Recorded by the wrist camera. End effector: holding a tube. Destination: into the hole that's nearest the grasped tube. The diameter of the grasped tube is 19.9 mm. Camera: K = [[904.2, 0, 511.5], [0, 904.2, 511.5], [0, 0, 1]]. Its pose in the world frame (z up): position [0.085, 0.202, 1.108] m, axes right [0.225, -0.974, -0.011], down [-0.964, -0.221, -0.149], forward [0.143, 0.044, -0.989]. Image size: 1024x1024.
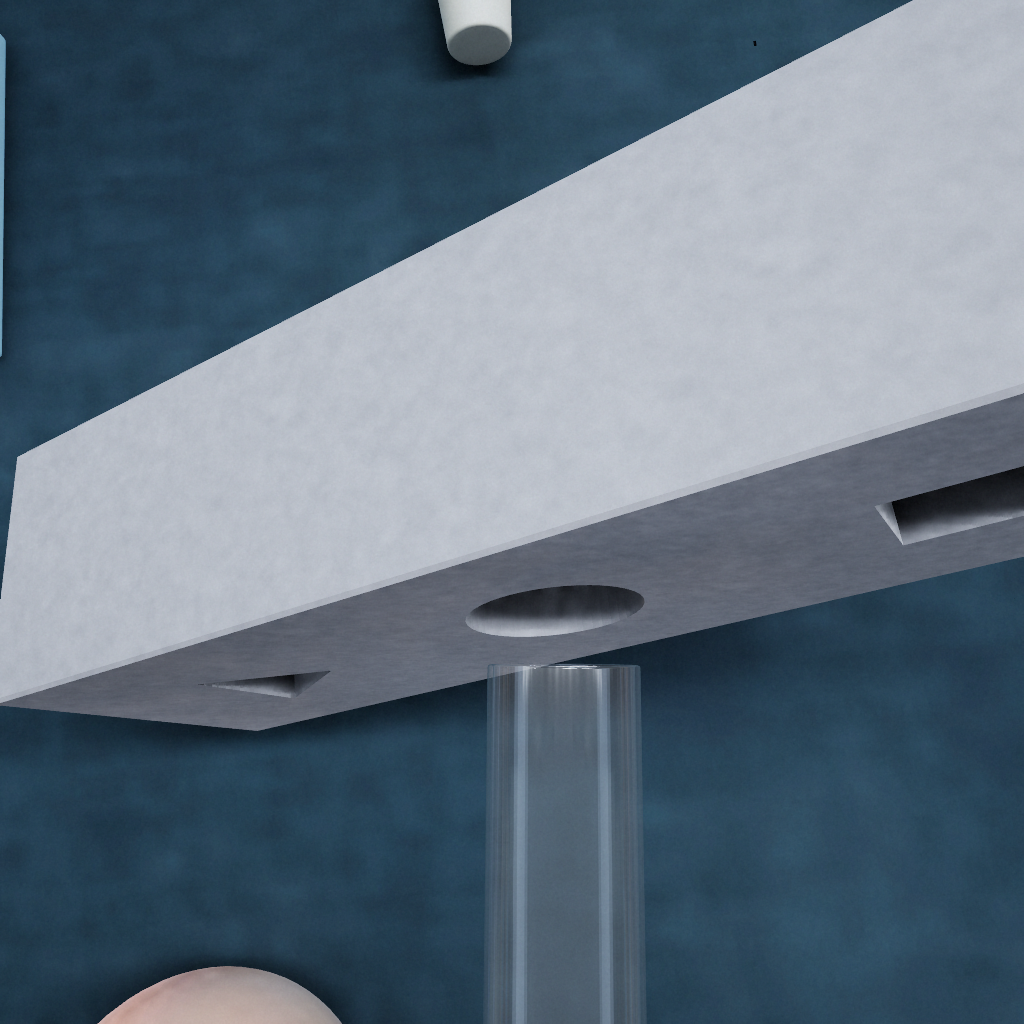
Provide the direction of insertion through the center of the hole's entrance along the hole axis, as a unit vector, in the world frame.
[0.92, 0.31, -0.23]
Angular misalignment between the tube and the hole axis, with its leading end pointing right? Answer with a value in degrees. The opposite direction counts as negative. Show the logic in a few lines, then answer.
Leading end at [563, 664]
30 mm back along its center line: [564, 908]
If it were straight, that would be at [593, 914]
The difference has a component of 28.9 px left
At about 8.22 px/mm, that's 28.9 / 8.22 = 3.5 mm
Its back end leans asin(3.5 / 30) = 7° that way, so its leading end points right
So: 7
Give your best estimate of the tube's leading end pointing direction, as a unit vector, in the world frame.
[0.98, 0.22, -0.03]
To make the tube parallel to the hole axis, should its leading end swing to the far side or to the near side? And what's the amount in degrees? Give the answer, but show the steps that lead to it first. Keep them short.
If it were straight, the tube would be seen about 78° from end-on
It's seen about 89° from end-on
Its back end leans 89 - 78 = 11° to the far side, so its leading end points to the near side
So: Far side, 11°
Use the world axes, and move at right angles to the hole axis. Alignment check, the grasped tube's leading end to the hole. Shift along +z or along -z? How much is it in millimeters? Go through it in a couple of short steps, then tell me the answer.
Move right ≈ -0.3 mm, along [0.33, -0.94, 0.04]
Move to the far side ≈ -0.4 mm, along [-0.20, -0.11, -0.97]
z: -0.3 × 0.04 + -0.4 × -0.97 = 0.4 mm
So: +z, 0.4 mm
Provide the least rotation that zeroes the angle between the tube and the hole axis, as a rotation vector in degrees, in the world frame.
[-2, 11, 6]
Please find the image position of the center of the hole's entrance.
[555, 613]
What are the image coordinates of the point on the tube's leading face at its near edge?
[561, 663]
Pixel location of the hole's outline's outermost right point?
[644, 602]
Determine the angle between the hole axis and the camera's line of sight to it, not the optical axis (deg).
75°
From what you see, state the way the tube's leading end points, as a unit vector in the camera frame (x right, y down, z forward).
[0.01, -0.98, 0.18]
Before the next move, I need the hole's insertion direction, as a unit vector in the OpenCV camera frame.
[-0.10, -0.92, 0.37]
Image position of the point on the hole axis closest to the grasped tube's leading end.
[561, 664]
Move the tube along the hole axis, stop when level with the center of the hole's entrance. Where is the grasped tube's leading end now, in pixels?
[557, 613]
